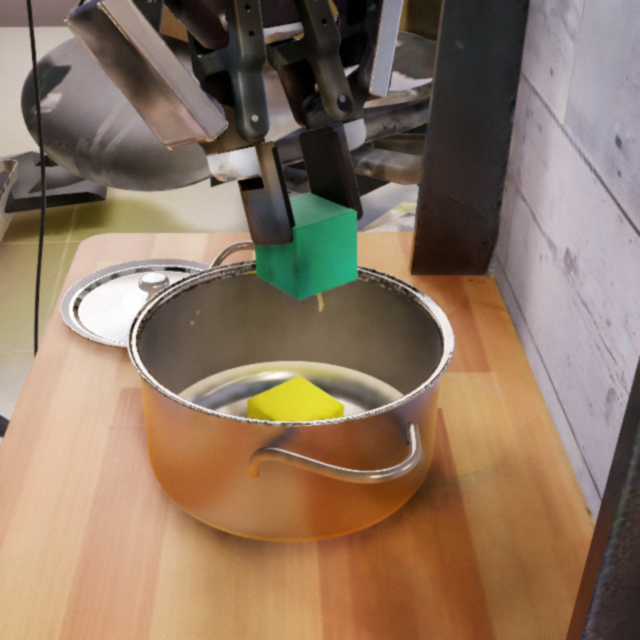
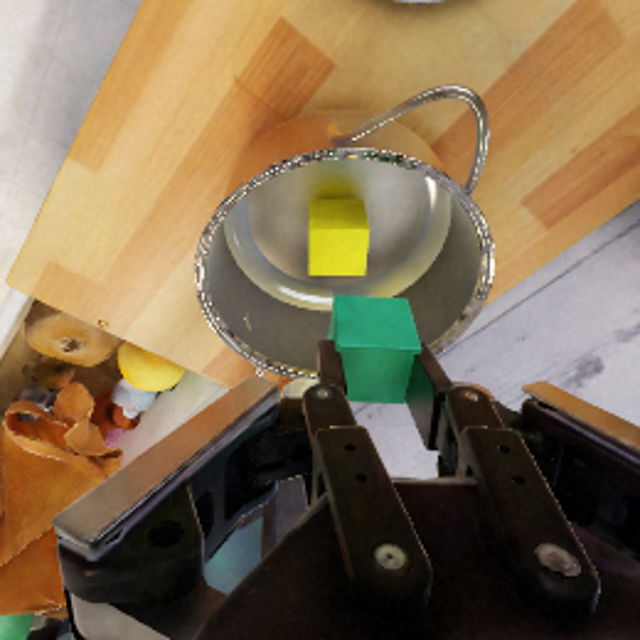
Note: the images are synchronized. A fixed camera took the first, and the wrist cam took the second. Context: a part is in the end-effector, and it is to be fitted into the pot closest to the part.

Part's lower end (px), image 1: [306, 278]
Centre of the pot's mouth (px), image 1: [291, 331]
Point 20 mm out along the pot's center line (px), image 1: [291, 287]
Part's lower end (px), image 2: [365, 323]
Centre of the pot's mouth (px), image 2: [342, 290]
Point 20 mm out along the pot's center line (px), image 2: [346, 321]
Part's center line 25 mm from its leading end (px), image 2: [372, 368]
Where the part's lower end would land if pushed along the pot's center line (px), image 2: [360, 290]
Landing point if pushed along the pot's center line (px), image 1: [306, 325]

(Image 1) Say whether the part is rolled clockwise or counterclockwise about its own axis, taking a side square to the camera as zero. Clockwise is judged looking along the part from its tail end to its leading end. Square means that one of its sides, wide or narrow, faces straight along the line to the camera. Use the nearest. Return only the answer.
Counterclockwise

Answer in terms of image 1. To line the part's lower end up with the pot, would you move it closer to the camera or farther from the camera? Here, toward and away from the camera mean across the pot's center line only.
Closer

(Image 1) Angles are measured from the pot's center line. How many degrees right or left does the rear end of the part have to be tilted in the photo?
2° right.

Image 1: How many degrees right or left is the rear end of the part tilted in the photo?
2° left.

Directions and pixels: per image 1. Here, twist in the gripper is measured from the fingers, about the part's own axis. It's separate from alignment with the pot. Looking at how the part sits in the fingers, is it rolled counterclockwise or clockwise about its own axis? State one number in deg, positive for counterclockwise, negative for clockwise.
-2

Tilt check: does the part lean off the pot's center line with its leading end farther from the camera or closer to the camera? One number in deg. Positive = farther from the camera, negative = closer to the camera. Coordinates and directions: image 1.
-2
